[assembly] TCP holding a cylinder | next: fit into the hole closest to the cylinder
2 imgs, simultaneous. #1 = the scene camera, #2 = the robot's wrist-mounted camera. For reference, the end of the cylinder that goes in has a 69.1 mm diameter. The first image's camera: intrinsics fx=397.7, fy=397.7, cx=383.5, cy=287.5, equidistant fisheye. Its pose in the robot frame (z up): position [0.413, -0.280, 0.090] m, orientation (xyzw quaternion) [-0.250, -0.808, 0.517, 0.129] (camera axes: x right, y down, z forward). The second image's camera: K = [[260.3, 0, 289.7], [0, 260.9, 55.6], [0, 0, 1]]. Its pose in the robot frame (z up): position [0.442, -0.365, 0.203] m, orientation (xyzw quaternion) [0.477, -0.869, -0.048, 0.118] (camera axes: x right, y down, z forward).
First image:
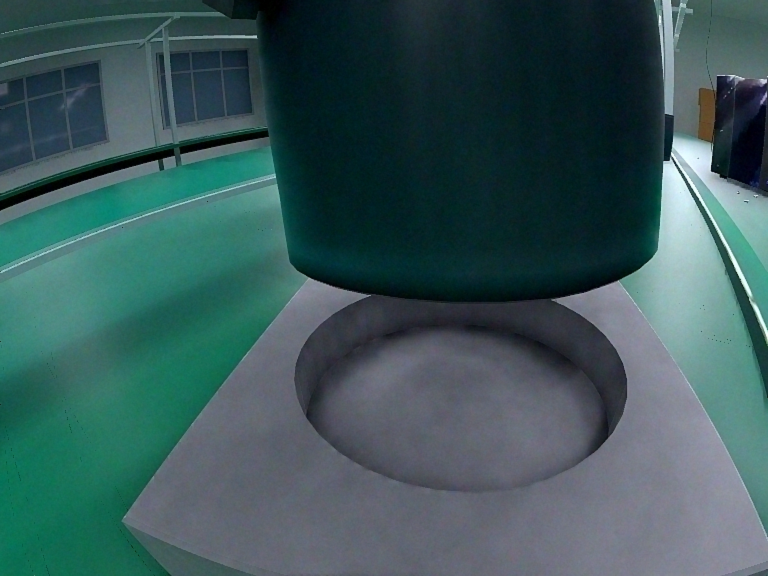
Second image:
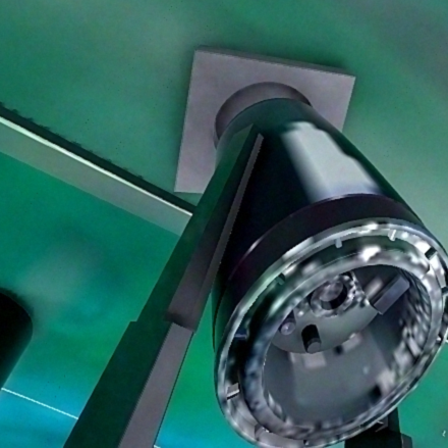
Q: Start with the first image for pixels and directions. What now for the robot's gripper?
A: Tilt the cylinder's back end 4° right and 5° towards the camera, pivoting on its leading end. Move the cylinder 1 mm left and 4 mm towards the camera. Then push it straight in.
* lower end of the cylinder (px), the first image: [472, 234]
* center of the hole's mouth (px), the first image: [463, 352]
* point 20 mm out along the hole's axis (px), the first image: [467, 263]
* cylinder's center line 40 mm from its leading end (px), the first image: [456, 26]
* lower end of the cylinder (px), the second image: [276, 154]
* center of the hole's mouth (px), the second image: [266, 132]
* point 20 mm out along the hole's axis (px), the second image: [269, 148]
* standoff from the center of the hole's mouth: 24 mm
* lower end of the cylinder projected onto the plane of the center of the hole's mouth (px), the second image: [272, 134]
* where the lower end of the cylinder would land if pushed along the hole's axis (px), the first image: [467, 341]
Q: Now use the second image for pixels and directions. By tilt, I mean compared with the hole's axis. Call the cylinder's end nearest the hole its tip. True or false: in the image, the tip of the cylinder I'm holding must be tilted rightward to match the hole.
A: True
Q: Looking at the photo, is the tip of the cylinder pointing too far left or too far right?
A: It's pointing too far left.
